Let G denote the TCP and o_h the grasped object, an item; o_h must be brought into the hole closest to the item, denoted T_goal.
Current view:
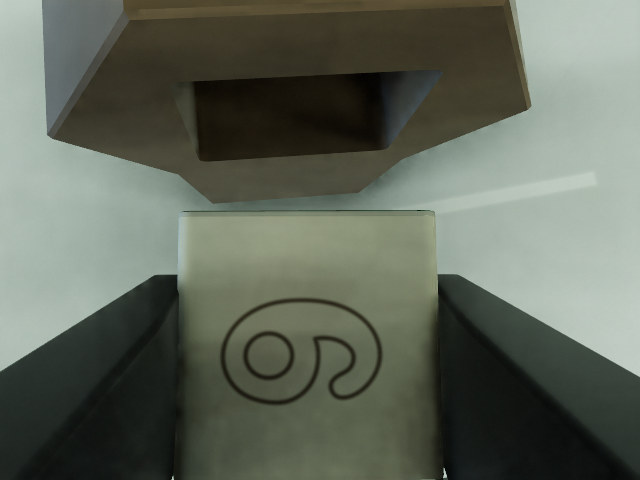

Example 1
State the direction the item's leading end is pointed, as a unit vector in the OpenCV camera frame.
[-0.01, -0.99, 0.12]
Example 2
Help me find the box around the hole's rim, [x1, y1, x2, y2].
[167, 68, 446, 162]
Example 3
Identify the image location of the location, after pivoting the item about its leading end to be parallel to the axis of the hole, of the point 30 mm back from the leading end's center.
(330, 449)
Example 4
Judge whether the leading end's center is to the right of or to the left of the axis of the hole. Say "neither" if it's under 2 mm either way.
neither
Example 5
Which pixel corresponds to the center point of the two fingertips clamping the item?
(291, 311)
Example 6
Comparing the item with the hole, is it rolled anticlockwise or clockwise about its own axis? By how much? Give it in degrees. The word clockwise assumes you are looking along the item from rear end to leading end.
anticlockwise, 5 degrees
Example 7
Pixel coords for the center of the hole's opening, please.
(301, 123)
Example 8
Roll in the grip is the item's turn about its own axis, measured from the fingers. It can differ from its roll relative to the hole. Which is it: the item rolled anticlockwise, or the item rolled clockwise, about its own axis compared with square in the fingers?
anticlockwise
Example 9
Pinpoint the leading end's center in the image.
(308, 228)
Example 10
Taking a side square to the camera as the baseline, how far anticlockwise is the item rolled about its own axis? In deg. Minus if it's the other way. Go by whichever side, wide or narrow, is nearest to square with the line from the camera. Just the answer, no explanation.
1
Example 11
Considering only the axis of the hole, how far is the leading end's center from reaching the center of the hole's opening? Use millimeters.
15.3 mm
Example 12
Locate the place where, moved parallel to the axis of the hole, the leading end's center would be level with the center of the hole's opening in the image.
(298, 123)
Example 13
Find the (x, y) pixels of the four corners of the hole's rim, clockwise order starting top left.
(167, 82), (446, 68), (386, 149), (200, 162)
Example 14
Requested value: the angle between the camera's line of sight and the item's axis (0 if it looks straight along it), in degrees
82 degrees
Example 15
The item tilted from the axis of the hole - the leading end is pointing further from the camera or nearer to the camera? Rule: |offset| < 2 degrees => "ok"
ok
